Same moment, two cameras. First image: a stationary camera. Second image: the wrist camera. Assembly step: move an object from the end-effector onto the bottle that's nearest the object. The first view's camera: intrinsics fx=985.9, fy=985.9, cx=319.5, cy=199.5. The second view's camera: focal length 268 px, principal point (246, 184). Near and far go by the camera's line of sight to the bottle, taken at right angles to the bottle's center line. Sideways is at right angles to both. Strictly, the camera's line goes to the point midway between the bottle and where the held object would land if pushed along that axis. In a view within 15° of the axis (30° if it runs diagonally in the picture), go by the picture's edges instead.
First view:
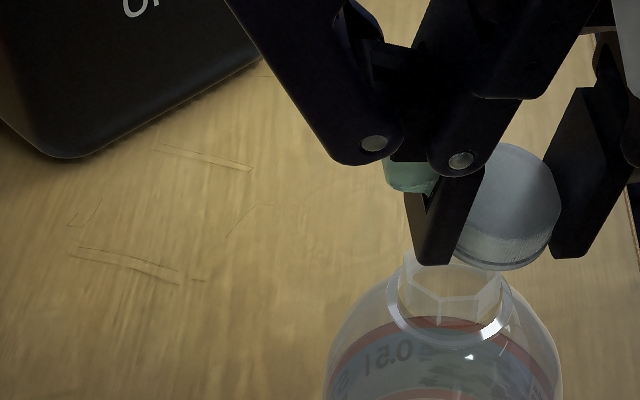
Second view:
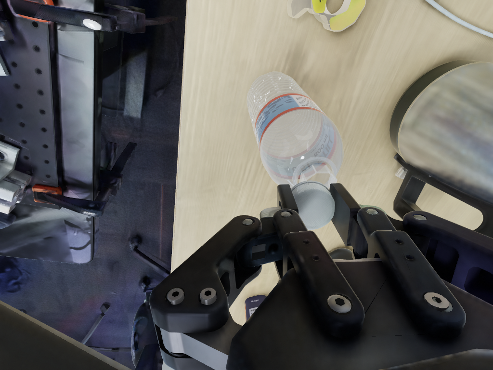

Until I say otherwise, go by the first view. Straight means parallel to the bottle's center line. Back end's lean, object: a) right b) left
a

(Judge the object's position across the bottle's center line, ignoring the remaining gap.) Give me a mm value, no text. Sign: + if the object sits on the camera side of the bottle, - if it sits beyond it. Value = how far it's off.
-8

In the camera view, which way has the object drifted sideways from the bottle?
To the right

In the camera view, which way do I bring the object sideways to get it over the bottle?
To the left

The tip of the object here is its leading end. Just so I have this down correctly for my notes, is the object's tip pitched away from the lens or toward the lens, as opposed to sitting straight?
Away

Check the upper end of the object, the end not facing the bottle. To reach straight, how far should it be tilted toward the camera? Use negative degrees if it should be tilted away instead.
-11°
